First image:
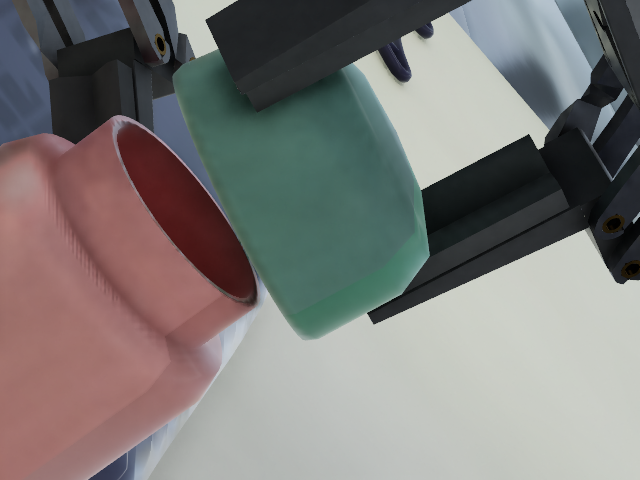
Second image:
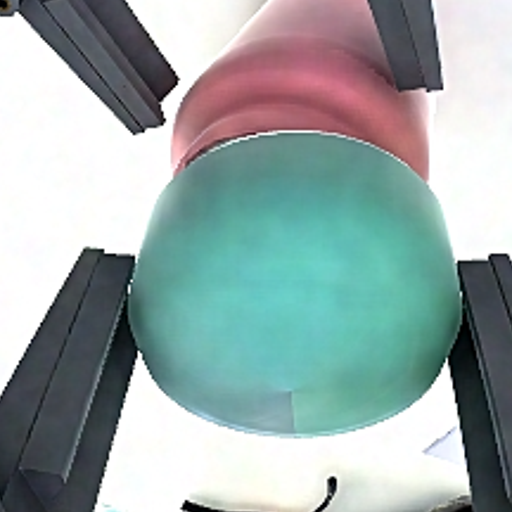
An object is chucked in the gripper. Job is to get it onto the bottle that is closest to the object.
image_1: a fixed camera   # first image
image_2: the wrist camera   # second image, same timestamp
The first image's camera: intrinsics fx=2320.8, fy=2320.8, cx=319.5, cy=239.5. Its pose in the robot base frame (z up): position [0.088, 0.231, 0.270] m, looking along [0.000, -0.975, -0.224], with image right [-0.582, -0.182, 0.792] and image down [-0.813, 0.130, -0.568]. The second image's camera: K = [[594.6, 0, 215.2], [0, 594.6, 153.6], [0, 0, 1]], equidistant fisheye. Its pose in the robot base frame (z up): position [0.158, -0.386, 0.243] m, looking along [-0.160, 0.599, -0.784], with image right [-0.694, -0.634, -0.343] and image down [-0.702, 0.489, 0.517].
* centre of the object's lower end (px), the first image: (240, 207)
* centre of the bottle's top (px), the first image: (186, 211)
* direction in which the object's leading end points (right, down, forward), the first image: [-0.90, 0.44, 0.08]
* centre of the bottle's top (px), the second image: (271, 220)
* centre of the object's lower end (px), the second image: (296, 251)
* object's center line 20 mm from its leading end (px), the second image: (294, 312)
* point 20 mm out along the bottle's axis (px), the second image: (247, 271)
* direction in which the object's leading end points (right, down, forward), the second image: [0.13, -0.55, 0.83]
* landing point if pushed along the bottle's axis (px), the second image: (305, 227)
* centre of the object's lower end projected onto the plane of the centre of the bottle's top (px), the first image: (208, 230)

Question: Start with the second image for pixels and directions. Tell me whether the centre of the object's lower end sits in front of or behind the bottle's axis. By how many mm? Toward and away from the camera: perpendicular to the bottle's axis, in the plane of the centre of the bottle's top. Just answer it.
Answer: 2.5 mm in front

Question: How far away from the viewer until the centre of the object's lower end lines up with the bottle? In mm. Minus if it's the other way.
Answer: +2.5

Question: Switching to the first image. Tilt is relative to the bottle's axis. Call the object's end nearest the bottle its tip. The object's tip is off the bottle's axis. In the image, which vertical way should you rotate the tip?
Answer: Down

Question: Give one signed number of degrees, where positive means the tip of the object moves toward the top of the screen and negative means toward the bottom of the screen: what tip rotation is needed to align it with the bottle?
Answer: -10
